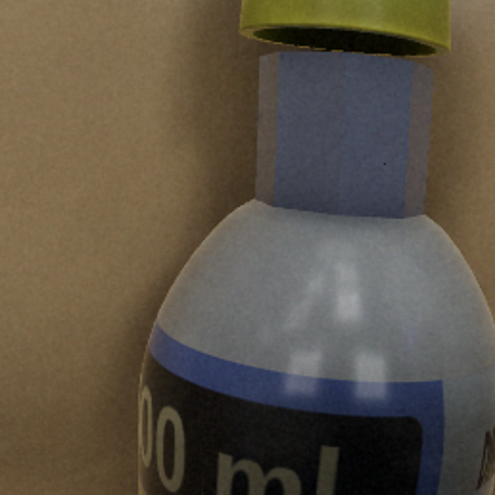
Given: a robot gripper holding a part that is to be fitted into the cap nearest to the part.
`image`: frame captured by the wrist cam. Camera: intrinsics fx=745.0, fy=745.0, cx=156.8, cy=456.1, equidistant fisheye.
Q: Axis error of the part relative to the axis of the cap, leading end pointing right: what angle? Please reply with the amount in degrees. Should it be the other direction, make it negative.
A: -1
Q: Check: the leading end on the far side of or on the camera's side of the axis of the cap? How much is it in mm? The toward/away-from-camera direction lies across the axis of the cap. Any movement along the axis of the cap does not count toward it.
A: Unclear from this view: probably between 7.0 mm to the camera's side and 5.0 mm to the far side. I'd look again from closer, or from another side.
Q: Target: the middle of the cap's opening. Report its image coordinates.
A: (344, 41)
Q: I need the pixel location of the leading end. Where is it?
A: (346, 61)
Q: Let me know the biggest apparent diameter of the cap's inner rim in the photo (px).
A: 186 px
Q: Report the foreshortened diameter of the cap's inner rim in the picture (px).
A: 21 px
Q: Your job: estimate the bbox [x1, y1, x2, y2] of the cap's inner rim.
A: [252, 27, 437, 55]
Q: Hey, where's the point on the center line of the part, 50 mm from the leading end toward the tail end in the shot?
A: (327, 351)
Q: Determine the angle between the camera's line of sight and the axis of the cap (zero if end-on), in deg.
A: 83 deg
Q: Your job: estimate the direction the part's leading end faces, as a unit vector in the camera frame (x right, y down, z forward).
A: [0.01, -0.90, -0.43]
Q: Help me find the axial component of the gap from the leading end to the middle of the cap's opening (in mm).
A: 3.1 mm
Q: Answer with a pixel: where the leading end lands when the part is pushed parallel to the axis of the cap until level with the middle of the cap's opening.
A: (347, 43)
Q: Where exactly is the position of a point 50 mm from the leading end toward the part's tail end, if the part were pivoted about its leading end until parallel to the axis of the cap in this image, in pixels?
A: (320, 350)
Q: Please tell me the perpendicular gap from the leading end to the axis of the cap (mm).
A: 1.6 mm
